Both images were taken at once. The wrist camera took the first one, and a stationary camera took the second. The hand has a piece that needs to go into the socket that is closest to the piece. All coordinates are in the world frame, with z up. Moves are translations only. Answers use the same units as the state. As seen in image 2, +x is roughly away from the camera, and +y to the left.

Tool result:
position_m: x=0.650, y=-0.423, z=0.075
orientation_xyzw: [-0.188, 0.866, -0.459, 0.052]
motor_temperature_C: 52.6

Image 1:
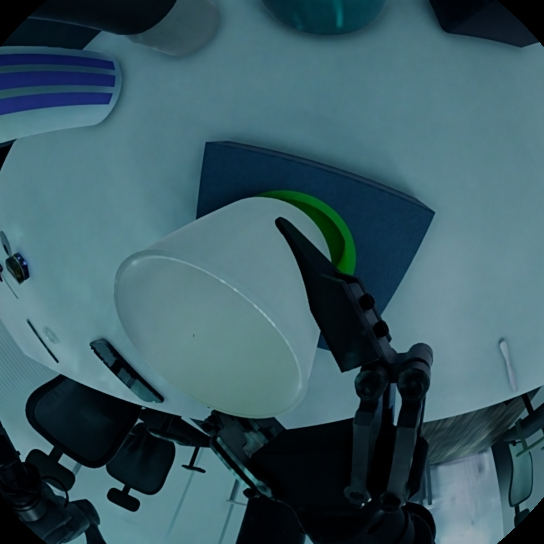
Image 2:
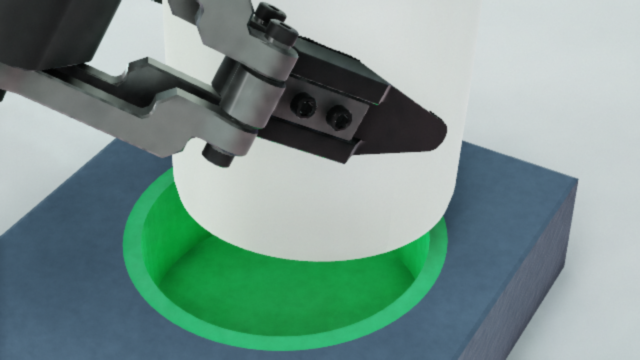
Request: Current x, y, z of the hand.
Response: x=0.650, y=-0.423, z=0.075
